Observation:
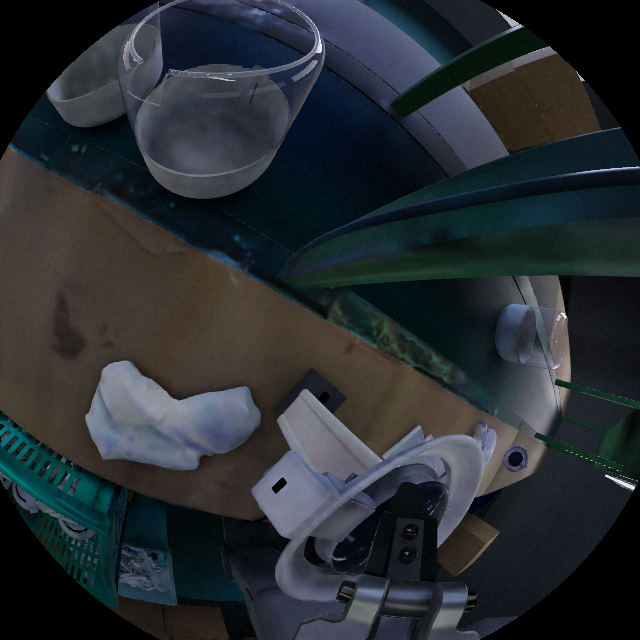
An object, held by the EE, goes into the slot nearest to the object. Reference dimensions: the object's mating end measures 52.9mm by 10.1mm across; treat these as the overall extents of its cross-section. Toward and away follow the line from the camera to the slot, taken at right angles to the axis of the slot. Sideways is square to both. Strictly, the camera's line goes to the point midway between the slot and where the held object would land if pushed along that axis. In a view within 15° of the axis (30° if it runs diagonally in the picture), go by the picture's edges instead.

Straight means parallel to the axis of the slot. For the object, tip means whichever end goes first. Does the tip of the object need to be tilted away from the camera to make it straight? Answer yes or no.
no

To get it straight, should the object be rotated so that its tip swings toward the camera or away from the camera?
Toward the camera

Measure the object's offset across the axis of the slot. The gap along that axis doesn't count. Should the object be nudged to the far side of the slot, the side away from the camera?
Yes

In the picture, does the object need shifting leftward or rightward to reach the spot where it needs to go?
It needs shifting rightward.

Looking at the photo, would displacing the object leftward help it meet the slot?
No
